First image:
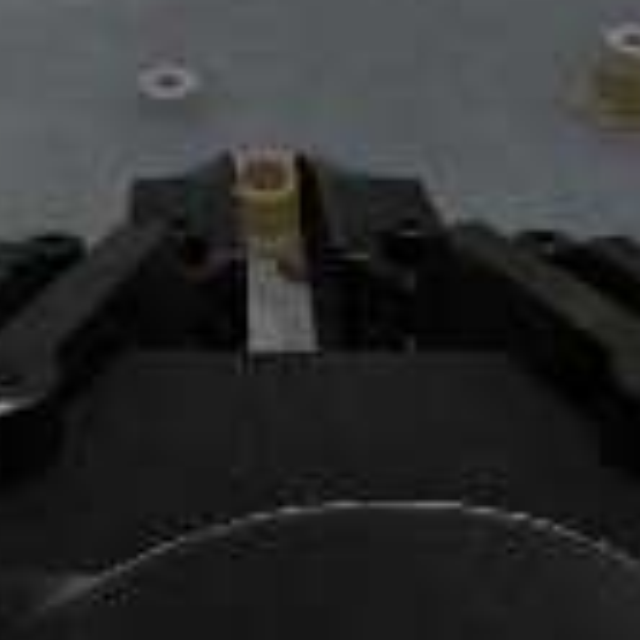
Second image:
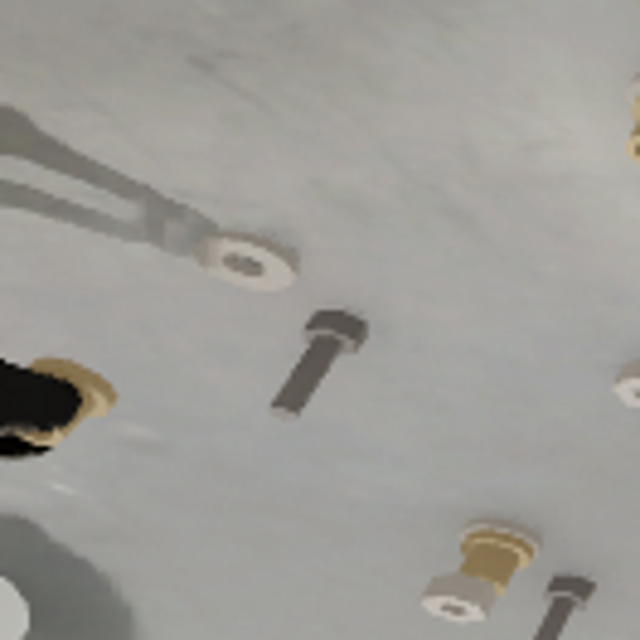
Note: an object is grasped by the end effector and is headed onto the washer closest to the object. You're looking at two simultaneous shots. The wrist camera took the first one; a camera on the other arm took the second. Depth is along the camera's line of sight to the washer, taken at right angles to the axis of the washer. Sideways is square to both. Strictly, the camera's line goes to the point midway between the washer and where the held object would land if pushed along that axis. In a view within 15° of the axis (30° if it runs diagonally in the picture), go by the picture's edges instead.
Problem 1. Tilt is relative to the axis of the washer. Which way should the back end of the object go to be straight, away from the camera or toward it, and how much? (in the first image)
Away from the camera, 8 degrees.
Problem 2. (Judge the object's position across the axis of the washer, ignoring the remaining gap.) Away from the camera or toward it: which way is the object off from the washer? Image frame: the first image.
toward
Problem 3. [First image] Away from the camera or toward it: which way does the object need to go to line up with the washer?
away
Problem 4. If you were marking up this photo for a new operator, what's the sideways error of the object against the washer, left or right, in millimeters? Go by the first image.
Right, 4.6 mm
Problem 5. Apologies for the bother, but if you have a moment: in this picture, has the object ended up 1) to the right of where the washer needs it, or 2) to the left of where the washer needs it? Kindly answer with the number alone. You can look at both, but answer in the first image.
1
